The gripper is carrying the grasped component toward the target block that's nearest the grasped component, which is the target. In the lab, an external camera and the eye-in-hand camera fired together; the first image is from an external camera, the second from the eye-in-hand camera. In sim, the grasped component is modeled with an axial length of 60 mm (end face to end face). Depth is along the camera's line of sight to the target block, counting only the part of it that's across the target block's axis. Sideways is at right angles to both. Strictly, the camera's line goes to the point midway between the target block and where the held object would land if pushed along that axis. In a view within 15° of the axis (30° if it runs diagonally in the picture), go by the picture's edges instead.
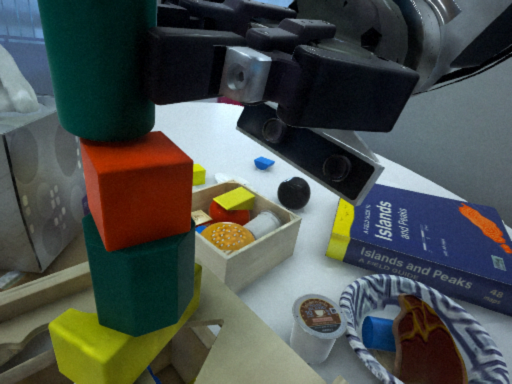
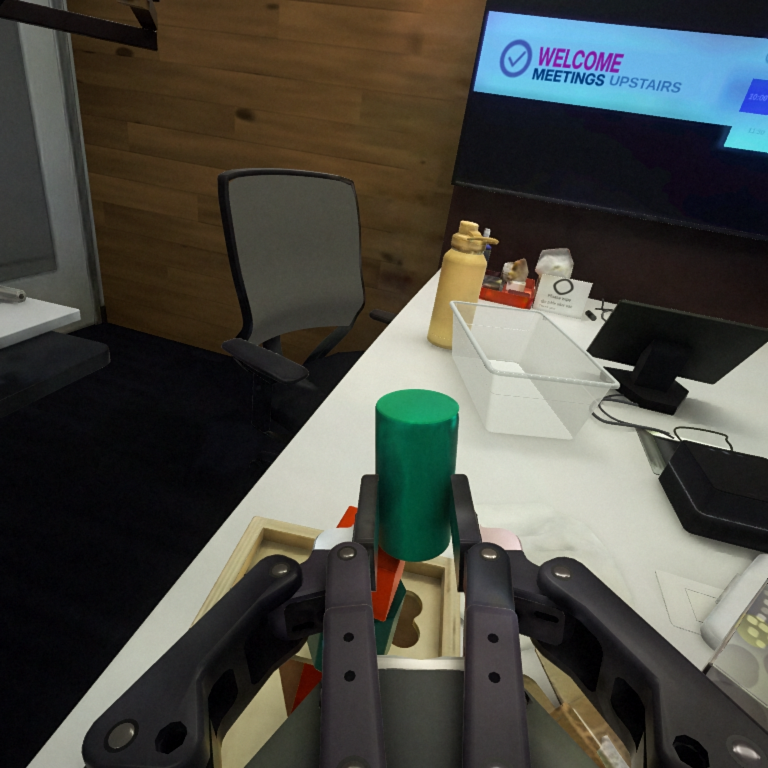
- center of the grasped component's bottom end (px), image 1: (109, 121)
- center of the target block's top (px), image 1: (135, 146)
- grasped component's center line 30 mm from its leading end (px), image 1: (102, 29)
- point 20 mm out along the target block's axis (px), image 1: (132, 84)
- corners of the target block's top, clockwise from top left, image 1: (77, 134), (161, 129), (195, 159), (97, 171)
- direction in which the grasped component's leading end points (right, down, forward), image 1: [-0.20, 0.79, 0.58]
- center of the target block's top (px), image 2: (370, 535)
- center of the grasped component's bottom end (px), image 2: (412, 536)
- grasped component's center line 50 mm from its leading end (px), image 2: (416, 428)
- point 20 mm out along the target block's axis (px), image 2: (377, 498)
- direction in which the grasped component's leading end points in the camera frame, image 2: [0.00, 0.92, 0.38]
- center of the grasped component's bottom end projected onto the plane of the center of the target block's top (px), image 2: (411, 542)
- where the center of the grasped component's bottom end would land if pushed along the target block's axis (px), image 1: (110, 131)
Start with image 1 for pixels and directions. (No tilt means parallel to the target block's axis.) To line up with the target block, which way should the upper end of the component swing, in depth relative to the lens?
Away from the lens
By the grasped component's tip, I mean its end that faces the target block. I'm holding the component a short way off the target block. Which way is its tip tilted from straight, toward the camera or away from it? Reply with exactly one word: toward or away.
away
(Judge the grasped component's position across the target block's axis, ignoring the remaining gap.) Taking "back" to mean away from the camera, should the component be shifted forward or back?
forward
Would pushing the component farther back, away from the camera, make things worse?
Yes
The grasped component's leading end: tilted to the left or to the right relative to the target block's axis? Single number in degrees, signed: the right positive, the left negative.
0
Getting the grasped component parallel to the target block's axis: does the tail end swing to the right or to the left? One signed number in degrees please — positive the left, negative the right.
0
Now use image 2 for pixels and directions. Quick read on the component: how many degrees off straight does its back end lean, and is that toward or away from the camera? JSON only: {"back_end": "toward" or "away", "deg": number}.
{"back_end": "away", "deg": 3}
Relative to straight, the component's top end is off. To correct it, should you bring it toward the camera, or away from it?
toward
